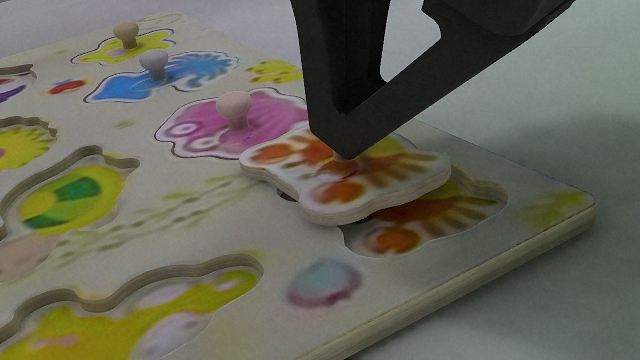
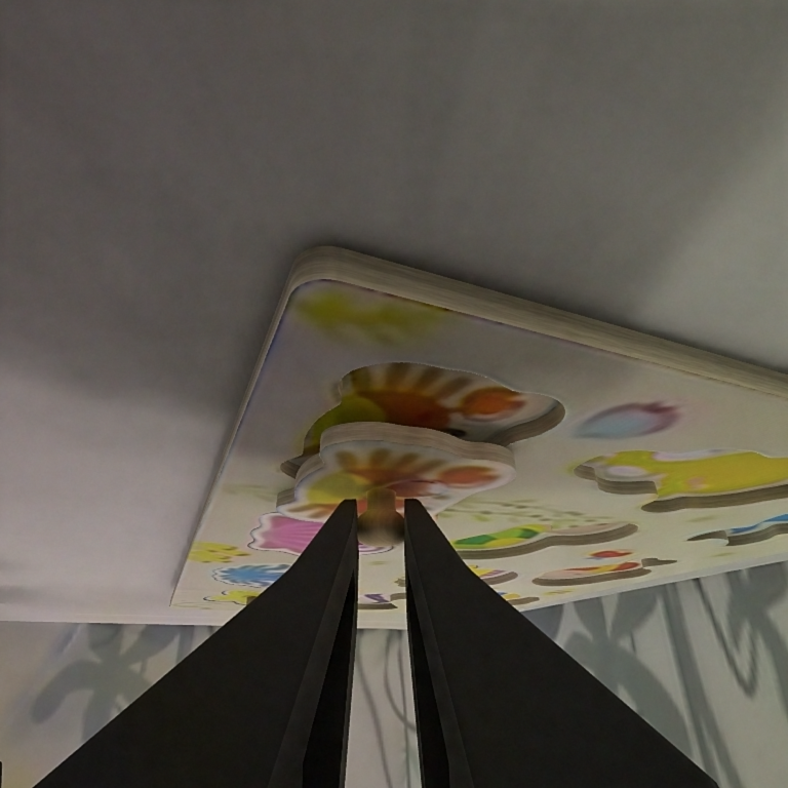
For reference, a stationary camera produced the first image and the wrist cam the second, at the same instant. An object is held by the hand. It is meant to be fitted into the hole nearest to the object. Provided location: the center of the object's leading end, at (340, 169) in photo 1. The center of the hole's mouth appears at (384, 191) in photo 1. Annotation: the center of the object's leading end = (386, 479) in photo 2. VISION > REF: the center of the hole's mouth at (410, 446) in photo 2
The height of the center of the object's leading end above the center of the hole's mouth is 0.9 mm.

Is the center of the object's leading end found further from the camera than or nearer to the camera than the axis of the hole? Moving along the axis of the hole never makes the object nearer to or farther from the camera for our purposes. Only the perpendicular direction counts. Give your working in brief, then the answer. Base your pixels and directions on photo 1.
Photo 1: leading end at (340, 169), hole at (384, 191)
Photo 2: leading end at (386, 479), hole at (410, 446)
Let g be the gap along the axis, d the offset away from photo 1's camera, and s the offset to the right in photo 1
s ≈ -11.1 mm
In photo 1 it looks 7.6 mm out along the axis: 0.89 g + 0.47 d + 0.01 s = 7.6
In photo 2 it looks -5.9 mm across the axis (right is positive): -0.82 d - 0.57 s = -5.9
Solving: g = 0.8 mm, d = 14.9 mm
So: further
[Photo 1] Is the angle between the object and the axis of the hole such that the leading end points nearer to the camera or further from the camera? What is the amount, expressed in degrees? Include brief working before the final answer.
If it were straight, the object would be seen about 64° from end-on
It's seen about 65° from end-on
Its rear end leans 65 - 64 = 1° further from the camera, so its leading end points nearer to the camera
So: nearer, 1°
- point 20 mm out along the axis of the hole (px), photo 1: (375, 121)
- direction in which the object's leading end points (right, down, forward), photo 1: [0.15, 0.89, 0.43]
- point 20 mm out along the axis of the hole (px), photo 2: (413, 544)
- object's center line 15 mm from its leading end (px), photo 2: (386, 544)
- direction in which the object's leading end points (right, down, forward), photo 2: [0.00, -0.87, 0.49]
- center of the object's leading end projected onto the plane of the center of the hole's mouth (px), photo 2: (386, 476)
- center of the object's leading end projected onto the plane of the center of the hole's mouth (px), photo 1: (340, 172)
